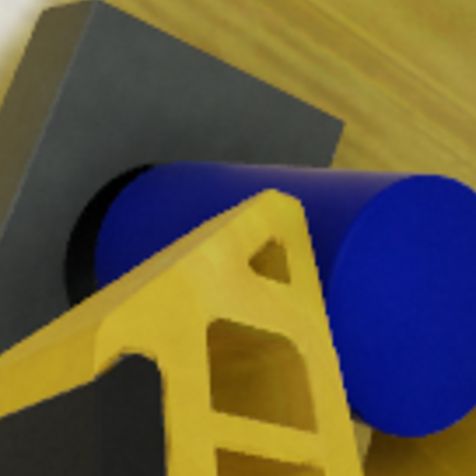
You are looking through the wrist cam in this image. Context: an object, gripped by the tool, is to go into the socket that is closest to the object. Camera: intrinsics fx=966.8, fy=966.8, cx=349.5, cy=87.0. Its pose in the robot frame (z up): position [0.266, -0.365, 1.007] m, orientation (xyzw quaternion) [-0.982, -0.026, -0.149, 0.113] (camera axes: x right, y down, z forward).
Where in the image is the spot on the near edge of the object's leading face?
(97, 228)
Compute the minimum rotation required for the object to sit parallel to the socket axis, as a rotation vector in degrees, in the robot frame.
[1, -1, -1]
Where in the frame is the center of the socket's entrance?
(160, 260)
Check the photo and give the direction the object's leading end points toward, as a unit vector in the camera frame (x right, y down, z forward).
[-0.61, 0.04, 0.79]
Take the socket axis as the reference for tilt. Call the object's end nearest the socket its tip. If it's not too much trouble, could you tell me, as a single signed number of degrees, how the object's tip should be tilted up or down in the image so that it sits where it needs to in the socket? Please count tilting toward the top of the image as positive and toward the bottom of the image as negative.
+1.5°
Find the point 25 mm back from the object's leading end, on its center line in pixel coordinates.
(266, 270)
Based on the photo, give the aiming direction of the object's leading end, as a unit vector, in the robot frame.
[-0.36, 0.14, -0.92]
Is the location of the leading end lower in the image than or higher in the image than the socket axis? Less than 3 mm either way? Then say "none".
none
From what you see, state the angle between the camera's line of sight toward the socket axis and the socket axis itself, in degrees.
27.2
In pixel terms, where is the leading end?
(179, 252)
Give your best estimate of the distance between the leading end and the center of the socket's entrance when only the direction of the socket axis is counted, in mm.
4.9
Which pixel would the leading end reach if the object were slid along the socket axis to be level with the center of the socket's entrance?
(165, 248)
